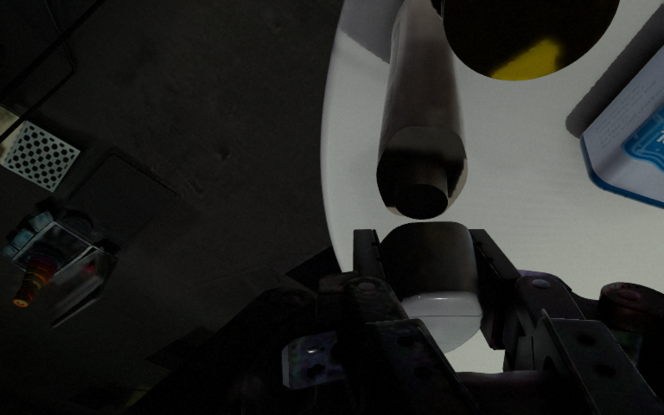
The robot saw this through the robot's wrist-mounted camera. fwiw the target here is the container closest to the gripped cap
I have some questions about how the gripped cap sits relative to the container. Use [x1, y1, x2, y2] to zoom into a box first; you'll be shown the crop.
[300, 130, 570, 400]
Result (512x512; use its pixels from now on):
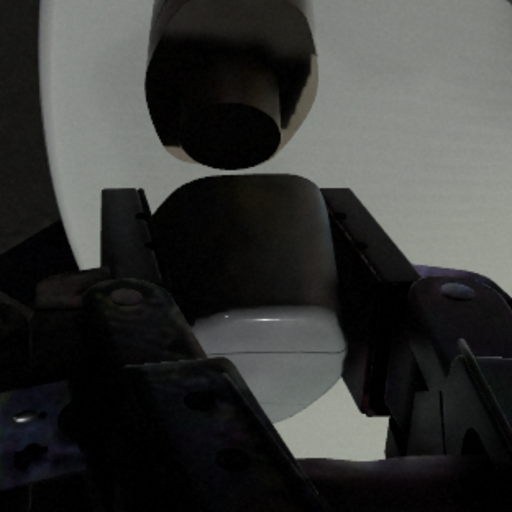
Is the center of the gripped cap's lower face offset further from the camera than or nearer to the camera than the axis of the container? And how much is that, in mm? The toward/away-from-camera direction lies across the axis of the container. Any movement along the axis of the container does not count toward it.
further, 2.7 mm
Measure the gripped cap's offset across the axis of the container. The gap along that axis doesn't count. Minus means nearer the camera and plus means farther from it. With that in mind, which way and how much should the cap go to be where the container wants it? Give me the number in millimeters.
-2.7 mm
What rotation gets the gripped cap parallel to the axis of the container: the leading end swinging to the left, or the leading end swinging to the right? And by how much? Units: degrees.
right, 8°
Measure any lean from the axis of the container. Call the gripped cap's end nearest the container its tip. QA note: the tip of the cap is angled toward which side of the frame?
Left
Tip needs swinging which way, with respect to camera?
Away from the camera.
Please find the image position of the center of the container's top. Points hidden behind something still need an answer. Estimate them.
[230, 138]
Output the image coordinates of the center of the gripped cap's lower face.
[230, 248]
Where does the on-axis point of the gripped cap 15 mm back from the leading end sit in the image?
[242, 331]
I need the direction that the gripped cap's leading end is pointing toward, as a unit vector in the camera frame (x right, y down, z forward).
[-0.03, -0.82, 0.57]
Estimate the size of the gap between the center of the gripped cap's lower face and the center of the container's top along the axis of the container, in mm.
22.5 mm
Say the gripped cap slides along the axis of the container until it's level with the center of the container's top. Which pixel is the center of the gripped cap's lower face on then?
[231, 147]
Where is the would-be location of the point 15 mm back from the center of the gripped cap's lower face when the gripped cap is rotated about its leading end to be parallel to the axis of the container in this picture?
[229, 325]
